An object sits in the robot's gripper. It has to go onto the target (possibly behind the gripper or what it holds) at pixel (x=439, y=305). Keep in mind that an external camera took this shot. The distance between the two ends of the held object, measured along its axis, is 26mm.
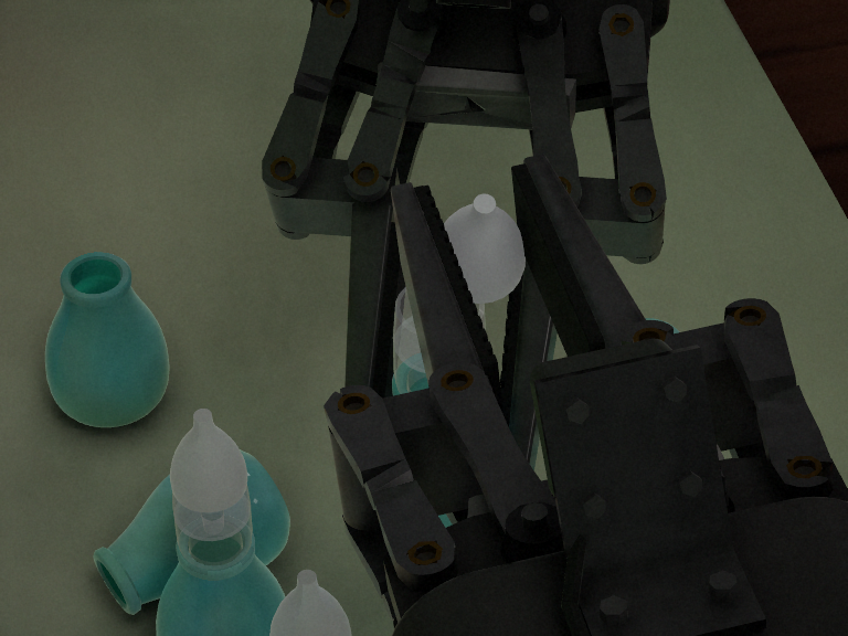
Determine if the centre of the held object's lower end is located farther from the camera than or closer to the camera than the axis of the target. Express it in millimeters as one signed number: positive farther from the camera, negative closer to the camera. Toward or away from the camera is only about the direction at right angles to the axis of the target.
3.4
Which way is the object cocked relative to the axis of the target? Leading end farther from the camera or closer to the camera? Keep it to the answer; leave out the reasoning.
farther
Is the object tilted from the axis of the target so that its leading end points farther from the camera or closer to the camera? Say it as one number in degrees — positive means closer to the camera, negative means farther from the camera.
-18
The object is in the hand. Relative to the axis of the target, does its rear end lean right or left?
right
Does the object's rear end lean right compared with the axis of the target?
yes
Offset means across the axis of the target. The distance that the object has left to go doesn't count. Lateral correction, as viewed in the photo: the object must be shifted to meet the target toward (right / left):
Left
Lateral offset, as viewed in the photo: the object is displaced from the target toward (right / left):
Right
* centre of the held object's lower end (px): (478, 263)
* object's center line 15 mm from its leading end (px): (482, 229)
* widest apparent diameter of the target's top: 90 px
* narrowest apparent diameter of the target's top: 63 px
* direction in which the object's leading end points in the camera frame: [-0.03, 0.45, 0.89]
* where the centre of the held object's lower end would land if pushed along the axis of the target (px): (478, 294)
